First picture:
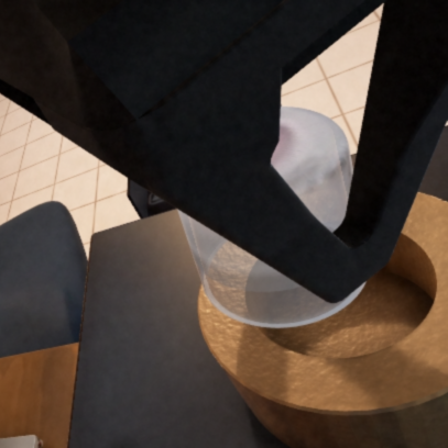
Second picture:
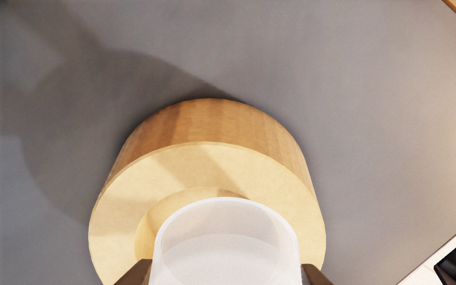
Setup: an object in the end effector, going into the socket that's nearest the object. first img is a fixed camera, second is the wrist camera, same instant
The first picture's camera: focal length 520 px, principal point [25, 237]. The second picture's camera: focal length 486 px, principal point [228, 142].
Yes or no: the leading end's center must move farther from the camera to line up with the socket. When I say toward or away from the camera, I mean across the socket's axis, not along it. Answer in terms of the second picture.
yes

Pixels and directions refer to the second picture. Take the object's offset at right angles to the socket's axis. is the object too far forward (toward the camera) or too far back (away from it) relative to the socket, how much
too far forward, 7 mm

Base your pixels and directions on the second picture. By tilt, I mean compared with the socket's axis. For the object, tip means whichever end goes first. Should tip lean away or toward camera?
away

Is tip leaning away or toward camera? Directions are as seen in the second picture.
toward

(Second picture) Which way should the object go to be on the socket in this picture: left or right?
left
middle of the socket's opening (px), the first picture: [331, 283]
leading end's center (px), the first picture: [279, 268]
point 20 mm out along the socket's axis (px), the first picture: [310, 230]
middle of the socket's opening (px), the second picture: [207, 250]
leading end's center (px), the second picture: [226, 252]
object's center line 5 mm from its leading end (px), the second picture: [226, 267]
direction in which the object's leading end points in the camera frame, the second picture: [0.02, -0.54, 0.84]
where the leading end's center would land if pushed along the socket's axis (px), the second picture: [227, 228]
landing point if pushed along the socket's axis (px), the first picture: [290, 292]

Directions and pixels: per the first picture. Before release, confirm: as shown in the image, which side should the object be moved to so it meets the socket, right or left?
Right
